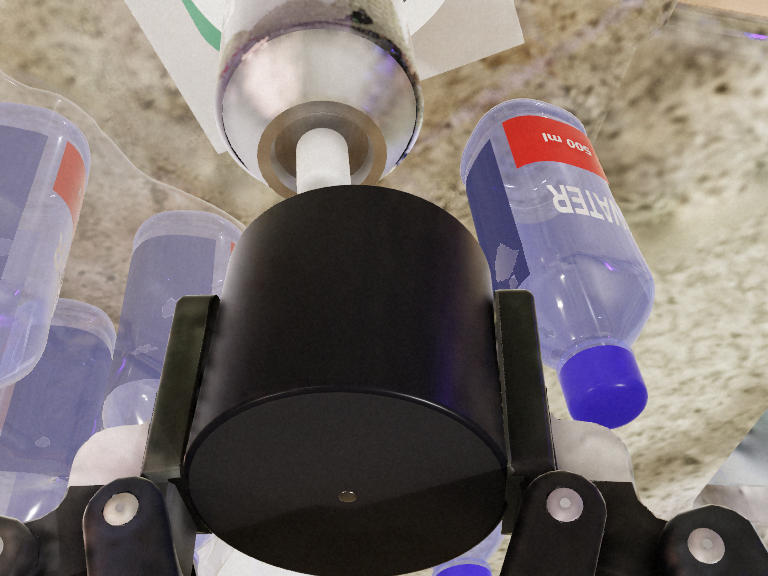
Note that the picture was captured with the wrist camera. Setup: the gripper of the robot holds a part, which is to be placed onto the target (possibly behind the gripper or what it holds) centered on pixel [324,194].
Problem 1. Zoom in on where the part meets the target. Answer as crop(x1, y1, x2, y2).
crop(50, 100, 520, 570)
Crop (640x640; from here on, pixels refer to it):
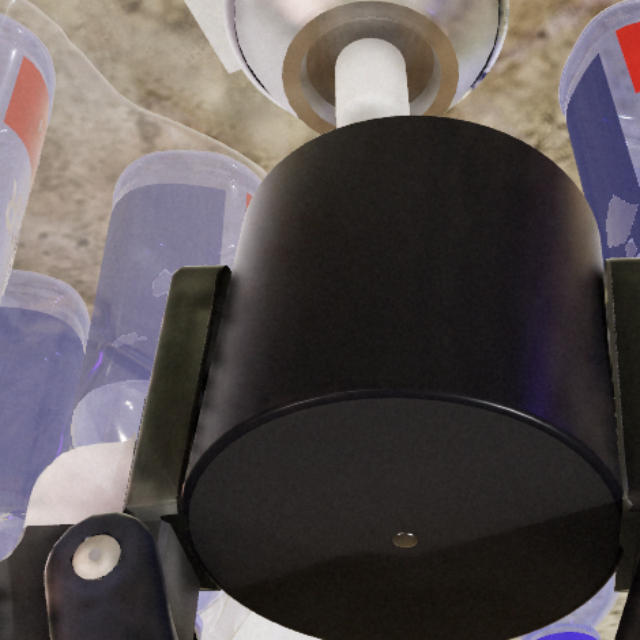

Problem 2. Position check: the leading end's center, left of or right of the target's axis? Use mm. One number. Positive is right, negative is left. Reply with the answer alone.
5.5

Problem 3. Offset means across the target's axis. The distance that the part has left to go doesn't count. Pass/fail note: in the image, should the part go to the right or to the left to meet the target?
To the left

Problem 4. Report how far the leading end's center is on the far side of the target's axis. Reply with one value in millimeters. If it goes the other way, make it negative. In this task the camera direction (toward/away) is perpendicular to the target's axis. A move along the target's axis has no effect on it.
0.5

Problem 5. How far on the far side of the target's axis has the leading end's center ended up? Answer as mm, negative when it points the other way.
0.5

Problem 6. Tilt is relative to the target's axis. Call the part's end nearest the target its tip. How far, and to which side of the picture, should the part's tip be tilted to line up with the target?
6° to the left

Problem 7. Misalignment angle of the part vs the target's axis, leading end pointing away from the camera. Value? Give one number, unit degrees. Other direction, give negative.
2

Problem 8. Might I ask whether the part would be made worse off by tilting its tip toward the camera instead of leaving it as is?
No

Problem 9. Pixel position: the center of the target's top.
[374, 128]

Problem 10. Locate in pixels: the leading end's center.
[421, 260]

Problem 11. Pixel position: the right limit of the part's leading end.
[601, 259]

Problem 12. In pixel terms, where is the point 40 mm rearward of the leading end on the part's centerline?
[406, 489]

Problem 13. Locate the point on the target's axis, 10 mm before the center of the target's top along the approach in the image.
[376, 167]

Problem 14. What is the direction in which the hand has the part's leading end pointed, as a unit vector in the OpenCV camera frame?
[0.02, -0.67, 0.74]

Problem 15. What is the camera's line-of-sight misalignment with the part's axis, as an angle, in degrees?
43°

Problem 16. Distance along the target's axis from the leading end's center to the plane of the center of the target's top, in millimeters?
30.9 mm

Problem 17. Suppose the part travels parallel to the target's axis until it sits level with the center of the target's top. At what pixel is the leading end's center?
[408, 128]
